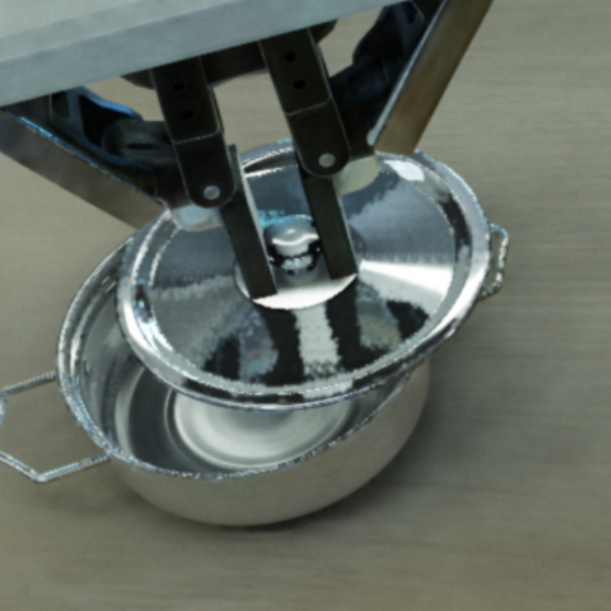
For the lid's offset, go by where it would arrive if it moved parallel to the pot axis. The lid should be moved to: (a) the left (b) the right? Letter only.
a
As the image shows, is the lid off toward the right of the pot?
Yes
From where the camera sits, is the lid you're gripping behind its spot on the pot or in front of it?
Behind
